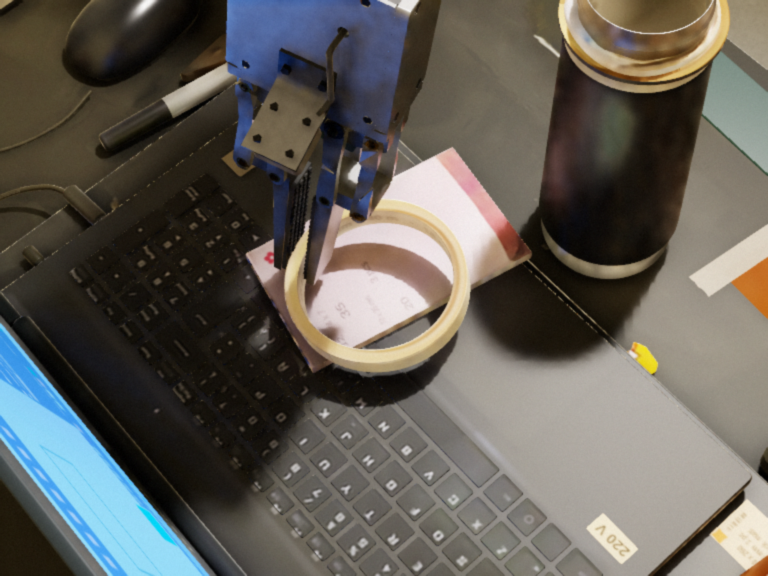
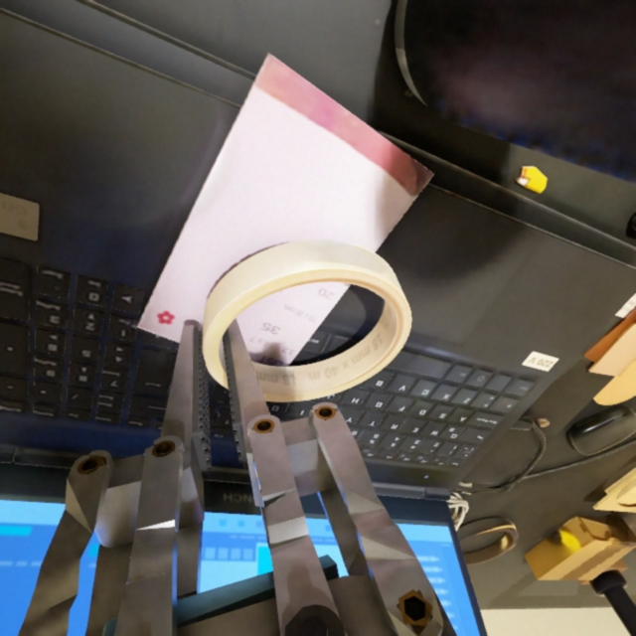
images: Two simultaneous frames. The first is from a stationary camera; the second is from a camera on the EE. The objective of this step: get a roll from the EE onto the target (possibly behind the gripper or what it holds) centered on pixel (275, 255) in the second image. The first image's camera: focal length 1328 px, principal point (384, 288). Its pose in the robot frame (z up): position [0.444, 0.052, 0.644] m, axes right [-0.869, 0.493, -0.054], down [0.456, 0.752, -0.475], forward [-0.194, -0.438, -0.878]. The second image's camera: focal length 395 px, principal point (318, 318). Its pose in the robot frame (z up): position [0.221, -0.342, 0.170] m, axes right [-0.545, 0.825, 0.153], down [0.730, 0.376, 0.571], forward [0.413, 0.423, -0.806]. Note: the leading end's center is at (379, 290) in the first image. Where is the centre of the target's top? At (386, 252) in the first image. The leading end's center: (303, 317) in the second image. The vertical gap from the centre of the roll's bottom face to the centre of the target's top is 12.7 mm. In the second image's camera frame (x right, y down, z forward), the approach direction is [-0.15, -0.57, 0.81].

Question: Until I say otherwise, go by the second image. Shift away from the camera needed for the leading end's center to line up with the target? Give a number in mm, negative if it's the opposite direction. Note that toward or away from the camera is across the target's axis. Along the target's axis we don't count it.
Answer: -29.7
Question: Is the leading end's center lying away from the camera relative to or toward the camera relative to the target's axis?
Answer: Away
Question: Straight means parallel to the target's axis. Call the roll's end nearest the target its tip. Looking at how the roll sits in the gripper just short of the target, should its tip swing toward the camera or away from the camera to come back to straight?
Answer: Its tip should swing 12° away from the camera.
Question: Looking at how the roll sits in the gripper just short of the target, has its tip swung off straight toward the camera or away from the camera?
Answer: Its tip has swung 12° toward the camera.
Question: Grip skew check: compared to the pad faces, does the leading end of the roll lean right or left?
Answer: Right
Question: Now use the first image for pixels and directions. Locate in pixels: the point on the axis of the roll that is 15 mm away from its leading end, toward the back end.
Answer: (376, 281)
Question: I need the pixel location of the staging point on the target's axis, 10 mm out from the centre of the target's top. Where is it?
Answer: (385, 244)
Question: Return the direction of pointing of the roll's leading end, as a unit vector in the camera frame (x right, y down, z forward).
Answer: [0.13, 0.30, 0.94]
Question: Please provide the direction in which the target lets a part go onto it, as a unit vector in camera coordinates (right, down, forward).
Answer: [0.05, 0.48, 0.88]
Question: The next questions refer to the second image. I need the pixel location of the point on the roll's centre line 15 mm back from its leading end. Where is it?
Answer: (307, 340)
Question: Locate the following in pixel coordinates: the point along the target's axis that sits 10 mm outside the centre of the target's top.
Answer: (277, 265)
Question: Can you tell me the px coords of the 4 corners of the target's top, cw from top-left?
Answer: (269, 48), (435, 174), (279, 380), (132, 328)
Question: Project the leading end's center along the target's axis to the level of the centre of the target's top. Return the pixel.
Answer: (300, 303)
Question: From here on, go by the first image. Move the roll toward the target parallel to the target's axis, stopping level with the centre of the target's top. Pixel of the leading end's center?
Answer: (381, 301)
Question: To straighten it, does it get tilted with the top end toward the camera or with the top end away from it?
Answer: Top away
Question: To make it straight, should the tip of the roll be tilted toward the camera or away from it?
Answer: The tip should be tilted 10° toward the camera.
